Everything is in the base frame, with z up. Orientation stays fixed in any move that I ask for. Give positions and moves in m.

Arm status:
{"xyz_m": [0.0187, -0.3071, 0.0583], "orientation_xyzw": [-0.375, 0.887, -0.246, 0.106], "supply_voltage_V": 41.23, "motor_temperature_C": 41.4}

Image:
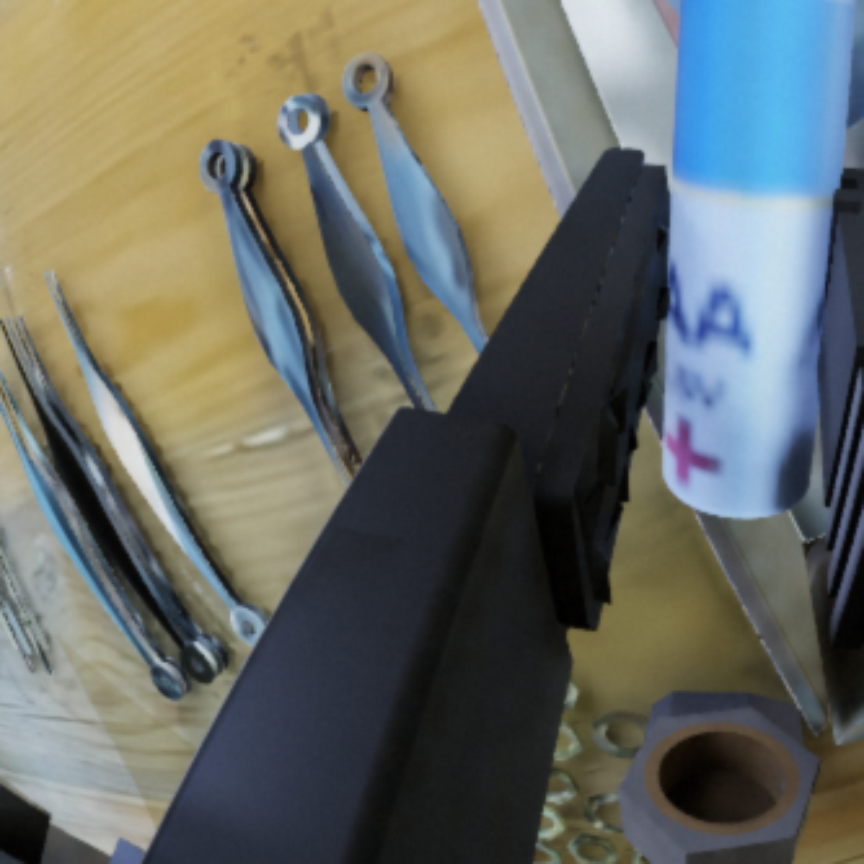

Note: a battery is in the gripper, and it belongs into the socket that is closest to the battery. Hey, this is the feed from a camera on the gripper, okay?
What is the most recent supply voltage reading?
41.23 V
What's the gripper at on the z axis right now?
0.0583 m
